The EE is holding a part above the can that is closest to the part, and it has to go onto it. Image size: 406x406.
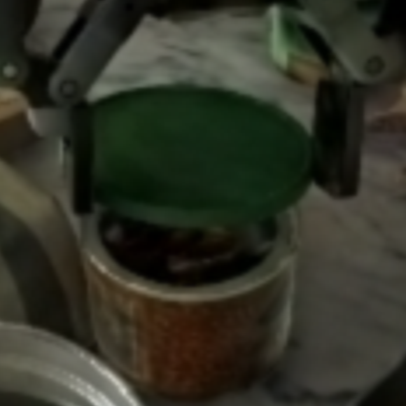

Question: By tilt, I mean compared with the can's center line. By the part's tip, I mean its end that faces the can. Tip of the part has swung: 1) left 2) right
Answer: 1
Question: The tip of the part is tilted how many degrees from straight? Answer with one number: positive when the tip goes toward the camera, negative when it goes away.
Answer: +7°
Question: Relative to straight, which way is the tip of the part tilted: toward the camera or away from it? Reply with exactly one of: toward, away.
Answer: toward
